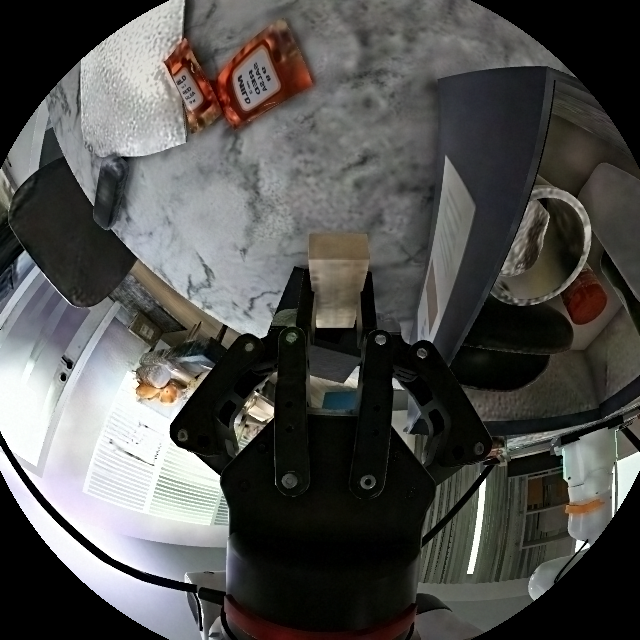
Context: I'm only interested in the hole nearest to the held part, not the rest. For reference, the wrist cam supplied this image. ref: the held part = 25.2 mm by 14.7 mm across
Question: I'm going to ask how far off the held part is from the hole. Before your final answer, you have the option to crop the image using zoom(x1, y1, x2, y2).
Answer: zoom(250, 180, 440, 370)
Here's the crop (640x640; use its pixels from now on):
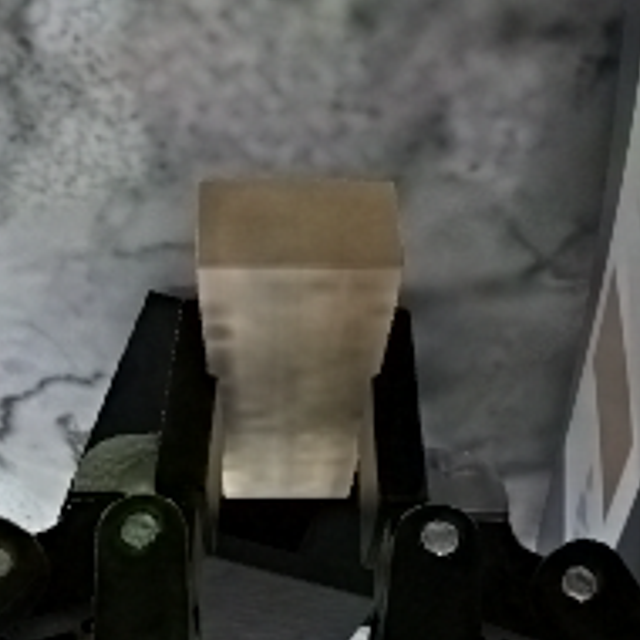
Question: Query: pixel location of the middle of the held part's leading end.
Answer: (286, 464)
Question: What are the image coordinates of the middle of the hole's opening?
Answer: (260, 511)
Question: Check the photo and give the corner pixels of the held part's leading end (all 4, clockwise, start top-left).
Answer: (224, 432), (346, 432), (348, 498), (223, 498)
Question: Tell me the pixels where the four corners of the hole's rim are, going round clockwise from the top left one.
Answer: (210, 466), (322, 497), (312, 557), (194, 526)
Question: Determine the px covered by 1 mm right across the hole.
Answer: 4.2
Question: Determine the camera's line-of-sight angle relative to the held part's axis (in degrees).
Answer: 24
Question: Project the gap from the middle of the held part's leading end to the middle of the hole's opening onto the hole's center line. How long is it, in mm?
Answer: 27.7 mm
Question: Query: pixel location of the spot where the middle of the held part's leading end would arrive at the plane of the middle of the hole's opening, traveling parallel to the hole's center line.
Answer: (258, 533)
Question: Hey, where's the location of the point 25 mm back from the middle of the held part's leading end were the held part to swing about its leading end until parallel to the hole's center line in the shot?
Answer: (317, 384)
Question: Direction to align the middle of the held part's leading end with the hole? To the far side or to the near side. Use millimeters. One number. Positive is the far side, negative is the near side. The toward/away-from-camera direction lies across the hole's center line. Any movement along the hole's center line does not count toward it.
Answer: 6.2
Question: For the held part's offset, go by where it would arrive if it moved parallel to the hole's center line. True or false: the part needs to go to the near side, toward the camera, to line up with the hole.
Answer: False
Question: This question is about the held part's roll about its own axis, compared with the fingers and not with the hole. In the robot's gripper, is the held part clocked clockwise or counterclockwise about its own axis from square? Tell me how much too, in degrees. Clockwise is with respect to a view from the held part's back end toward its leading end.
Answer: 2 degrees counterclockwise
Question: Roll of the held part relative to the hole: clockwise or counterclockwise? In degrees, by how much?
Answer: 11 degrees counterclockwise
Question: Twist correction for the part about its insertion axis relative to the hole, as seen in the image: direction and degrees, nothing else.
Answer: clockwise 11°
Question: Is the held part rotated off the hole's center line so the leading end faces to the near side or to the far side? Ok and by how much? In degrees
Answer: 16 degrees to the far side
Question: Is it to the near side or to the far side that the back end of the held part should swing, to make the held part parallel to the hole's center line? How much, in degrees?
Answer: 16 degrees to the far side
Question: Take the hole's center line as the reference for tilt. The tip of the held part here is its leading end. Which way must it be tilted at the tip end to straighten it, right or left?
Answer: left
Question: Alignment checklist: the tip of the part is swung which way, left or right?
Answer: right
